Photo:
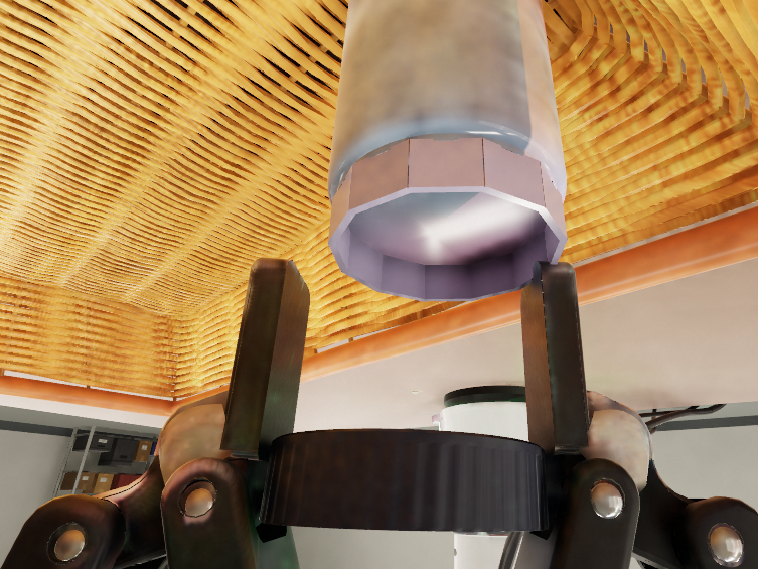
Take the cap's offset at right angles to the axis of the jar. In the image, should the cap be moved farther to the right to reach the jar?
Yes
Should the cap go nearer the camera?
Yes
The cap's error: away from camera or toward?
Away from the camera.
